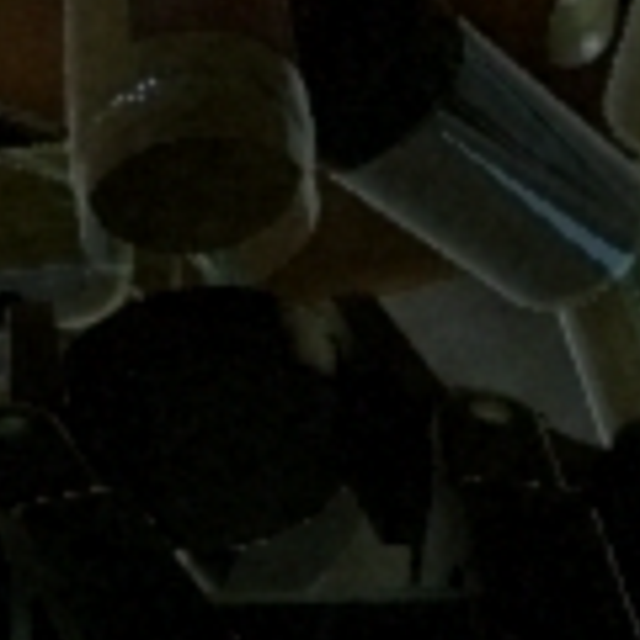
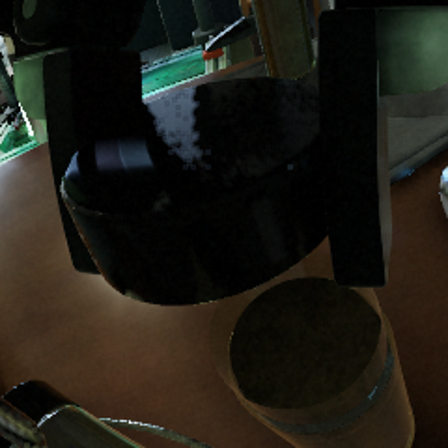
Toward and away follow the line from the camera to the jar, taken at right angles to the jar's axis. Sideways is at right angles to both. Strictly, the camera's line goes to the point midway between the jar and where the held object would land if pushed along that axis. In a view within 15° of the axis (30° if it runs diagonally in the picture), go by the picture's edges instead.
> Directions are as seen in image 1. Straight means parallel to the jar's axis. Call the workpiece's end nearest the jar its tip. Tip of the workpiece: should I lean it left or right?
Right.
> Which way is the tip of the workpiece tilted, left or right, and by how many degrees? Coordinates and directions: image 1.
Left, 3 degrees
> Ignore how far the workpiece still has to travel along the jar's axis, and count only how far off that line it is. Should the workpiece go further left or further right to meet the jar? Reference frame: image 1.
right
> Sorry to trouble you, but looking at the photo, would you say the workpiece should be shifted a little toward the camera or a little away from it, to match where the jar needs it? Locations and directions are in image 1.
away
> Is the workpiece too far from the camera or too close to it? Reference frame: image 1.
Too close to the camera, by 1.9 mm.
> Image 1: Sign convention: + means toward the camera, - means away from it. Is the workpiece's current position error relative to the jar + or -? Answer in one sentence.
The error is +.
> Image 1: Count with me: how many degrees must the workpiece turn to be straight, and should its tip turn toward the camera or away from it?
10 degrees, toward the camera.
